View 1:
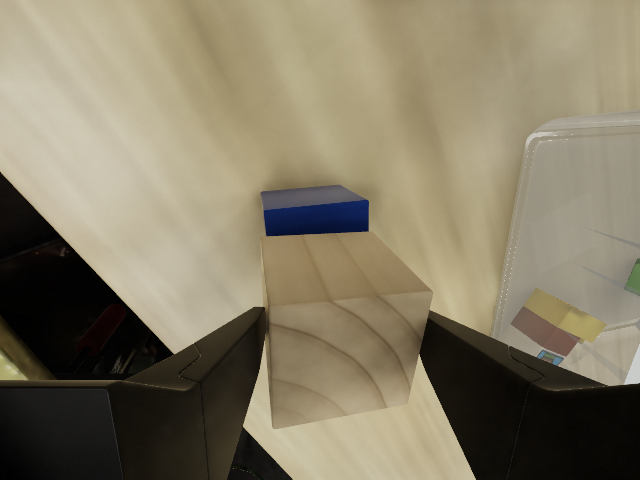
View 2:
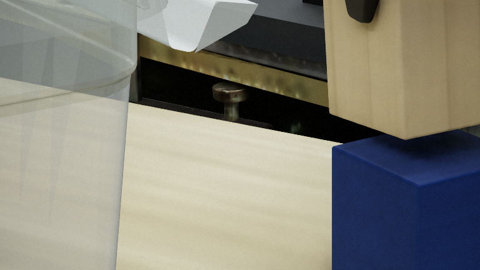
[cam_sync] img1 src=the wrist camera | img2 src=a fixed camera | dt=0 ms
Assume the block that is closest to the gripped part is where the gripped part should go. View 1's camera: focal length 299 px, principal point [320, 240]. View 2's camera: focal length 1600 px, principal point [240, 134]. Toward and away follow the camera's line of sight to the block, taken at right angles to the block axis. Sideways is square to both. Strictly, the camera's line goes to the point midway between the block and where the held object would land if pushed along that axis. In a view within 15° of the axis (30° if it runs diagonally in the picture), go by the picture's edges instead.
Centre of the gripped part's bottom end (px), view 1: [316, 282]
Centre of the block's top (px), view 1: [320, 255]
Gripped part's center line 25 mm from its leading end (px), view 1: [330, 315]
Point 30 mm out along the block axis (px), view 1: [336, 282]
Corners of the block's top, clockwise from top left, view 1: [262, 210], [370, 199], [369, 292], [274, 308]
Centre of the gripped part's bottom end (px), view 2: [424, 114]
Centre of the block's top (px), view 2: [429, 151]
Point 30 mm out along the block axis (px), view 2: [431, 71]
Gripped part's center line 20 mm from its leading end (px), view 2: [422, 61]
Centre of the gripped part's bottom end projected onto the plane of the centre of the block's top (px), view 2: [424, 141]
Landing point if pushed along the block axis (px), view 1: [312, 273]
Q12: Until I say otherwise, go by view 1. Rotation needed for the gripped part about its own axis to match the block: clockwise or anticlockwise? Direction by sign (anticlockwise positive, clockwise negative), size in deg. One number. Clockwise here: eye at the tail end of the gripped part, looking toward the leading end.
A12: 4
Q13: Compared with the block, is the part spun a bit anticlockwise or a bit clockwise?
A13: clockwise
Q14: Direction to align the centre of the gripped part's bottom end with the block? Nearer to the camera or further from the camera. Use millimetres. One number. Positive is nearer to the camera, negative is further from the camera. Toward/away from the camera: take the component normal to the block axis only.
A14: 7
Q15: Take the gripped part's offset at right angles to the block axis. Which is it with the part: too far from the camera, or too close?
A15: Too far from the camera, 7 mm.
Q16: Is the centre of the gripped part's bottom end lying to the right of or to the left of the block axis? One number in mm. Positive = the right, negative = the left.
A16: -8
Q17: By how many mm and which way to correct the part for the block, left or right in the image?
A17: 8 mm right
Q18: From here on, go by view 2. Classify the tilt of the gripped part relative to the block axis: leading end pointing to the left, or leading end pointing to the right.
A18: Right
